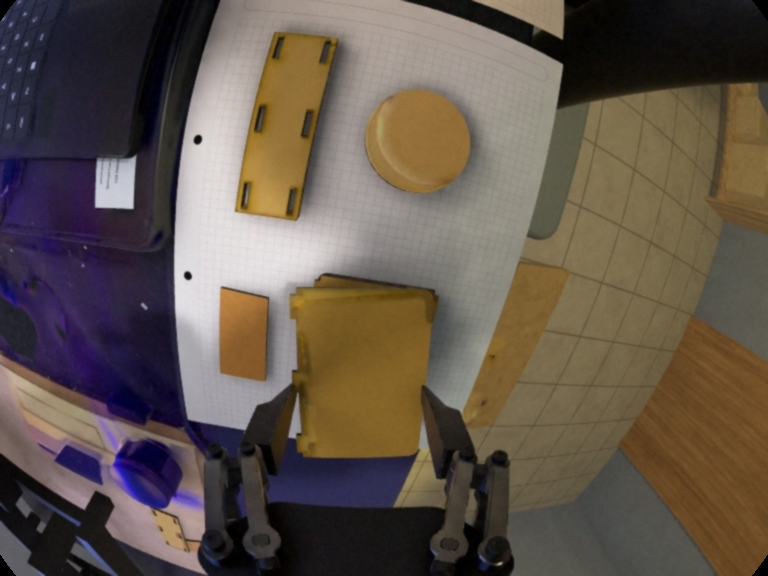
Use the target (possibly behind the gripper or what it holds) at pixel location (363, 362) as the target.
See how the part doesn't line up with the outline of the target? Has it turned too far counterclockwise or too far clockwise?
counterclockwise
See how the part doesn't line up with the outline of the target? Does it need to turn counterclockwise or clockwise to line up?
clockwise
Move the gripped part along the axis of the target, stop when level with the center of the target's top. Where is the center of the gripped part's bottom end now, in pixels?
(357, 358)
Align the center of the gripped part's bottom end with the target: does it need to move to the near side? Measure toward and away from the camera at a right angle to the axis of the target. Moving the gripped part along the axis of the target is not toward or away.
No
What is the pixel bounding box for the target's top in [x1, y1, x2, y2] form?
[298, 273, 441, 427]
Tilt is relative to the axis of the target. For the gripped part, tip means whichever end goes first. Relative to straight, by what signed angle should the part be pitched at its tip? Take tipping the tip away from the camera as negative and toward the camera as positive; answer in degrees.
+11°
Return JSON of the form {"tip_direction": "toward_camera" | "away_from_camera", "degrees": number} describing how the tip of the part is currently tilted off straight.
{"tip_direction": "away_from_camera", "degrees": 11}
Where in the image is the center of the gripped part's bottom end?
(359, 381)
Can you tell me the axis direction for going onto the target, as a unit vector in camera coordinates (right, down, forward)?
[-0.11, -0.34, 0.94]
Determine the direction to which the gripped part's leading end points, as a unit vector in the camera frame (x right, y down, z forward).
[-0.10, -0.16, 0.98]
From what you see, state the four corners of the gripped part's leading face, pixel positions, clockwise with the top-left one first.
(290, 284), (432, 289), (416, 453), (298, 453)
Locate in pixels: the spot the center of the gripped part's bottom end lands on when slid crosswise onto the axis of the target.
(365, 385)
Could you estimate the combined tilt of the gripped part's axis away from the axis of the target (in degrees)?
11
